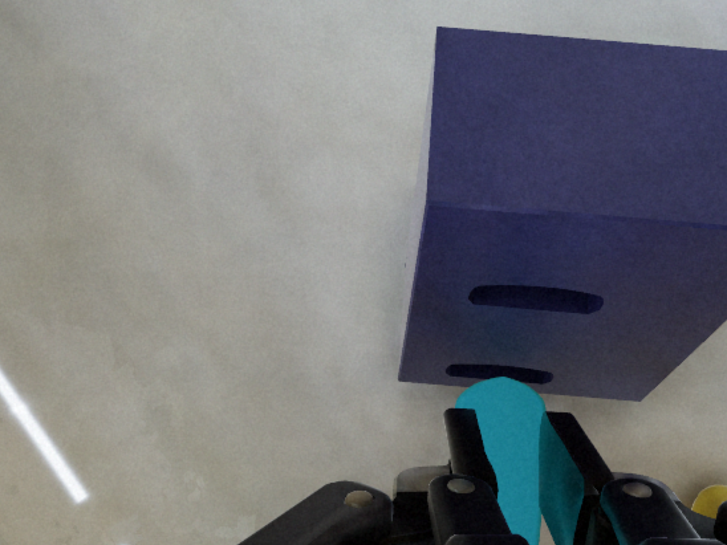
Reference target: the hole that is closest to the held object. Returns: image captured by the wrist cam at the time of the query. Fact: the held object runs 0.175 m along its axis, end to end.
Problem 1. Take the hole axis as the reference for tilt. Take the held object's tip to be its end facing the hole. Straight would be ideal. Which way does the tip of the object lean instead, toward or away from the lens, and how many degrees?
Toward the lens, 13°

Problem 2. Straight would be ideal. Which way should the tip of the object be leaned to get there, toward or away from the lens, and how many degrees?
Away from the lens, 13°

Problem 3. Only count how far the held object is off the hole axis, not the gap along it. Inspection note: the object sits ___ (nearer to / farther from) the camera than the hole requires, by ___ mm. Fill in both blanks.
Nearer to, 3.8 mm
